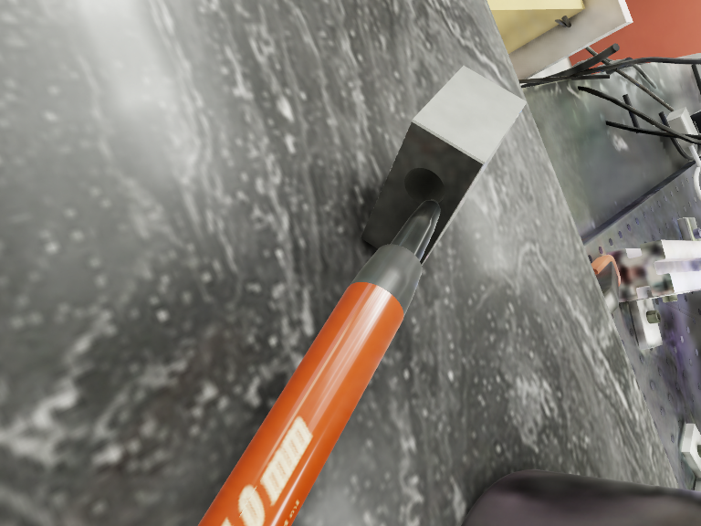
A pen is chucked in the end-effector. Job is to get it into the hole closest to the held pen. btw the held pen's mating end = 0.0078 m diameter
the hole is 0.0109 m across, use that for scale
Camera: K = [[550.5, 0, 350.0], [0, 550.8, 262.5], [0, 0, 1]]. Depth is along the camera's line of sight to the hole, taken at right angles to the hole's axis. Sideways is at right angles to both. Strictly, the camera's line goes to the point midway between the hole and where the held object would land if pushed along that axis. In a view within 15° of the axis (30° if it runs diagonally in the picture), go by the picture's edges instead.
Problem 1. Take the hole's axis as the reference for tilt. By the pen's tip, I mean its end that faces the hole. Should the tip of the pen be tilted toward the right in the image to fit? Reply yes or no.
yes
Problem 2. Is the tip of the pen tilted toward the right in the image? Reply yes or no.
no
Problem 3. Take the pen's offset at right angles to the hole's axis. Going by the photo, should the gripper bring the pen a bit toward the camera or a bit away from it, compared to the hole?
A bit toward the camera, 2.0 mm.
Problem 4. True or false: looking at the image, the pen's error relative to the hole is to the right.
True
